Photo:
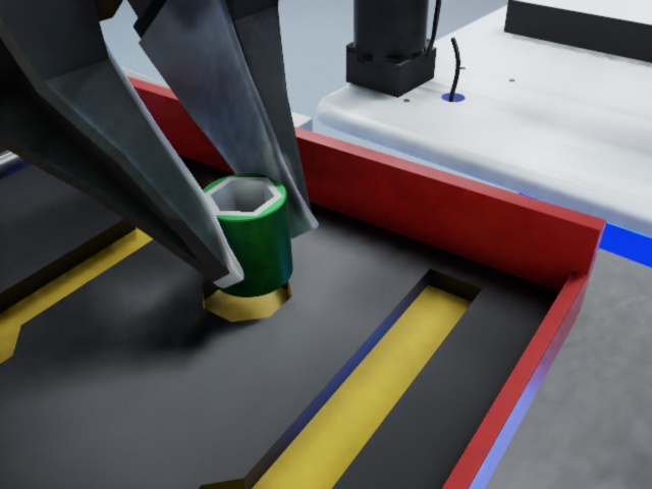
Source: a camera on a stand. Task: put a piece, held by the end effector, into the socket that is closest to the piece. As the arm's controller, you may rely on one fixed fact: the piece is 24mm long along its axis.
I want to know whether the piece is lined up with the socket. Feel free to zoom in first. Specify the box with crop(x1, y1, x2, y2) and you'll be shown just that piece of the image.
crop(130, 160, 330, 360)
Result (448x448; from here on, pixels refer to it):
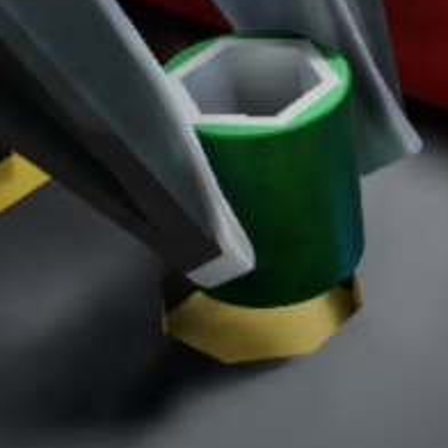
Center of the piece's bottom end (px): (273, 249)
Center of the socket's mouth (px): (260, 292)
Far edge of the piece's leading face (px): (267, 195)
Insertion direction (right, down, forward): [0.01, 0.81, 0.59]
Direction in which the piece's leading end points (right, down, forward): [0.03, 0.80, 0.60]
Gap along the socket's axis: 8.1 mm
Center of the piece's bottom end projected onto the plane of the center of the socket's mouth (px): (278, 301)
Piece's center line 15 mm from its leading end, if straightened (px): (263, 145)
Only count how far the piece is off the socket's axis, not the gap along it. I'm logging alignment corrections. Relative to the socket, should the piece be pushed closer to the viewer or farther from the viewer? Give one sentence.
It should be pushed farther from the viewer.
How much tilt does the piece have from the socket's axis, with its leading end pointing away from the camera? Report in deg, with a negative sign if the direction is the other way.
1
